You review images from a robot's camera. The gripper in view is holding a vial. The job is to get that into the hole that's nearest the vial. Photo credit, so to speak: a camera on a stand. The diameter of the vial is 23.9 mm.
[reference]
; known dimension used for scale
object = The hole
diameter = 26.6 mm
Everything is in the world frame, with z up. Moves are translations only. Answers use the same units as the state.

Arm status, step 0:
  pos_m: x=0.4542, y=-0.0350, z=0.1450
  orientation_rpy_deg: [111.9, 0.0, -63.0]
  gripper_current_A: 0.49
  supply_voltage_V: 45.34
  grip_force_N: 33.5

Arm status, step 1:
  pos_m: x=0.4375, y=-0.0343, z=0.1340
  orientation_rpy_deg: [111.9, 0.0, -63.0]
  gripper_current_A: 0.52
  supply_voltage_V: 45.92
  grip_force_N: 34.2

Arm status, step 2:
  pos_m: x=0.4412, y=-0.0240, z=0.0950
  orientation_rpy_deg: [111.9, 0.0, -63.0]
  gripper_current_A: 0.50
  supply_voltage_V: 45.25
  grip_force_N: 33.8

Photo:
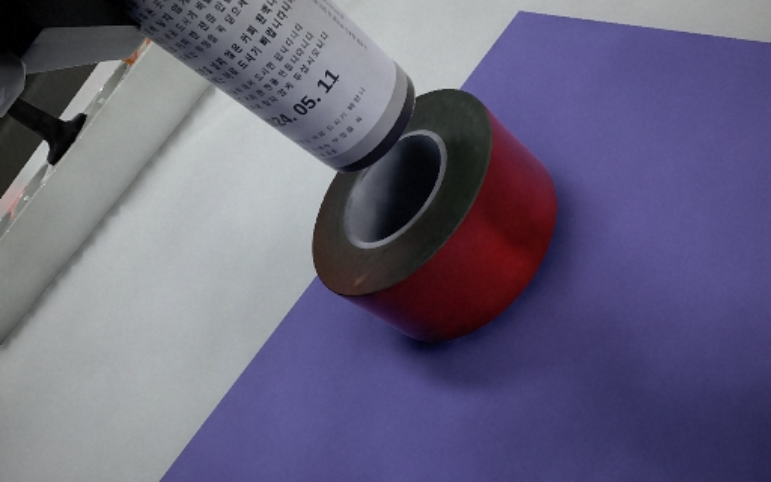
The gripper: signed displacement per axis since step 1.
x=0.0037, y=0.0103, z=-0.0390
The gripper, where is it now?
x=0.4412, y=-0.0240, z=0.0950
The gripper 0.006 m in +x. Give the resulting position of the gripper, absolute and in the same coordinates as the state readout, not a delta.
x=0.4472, y=-0.0240, z=0.0950
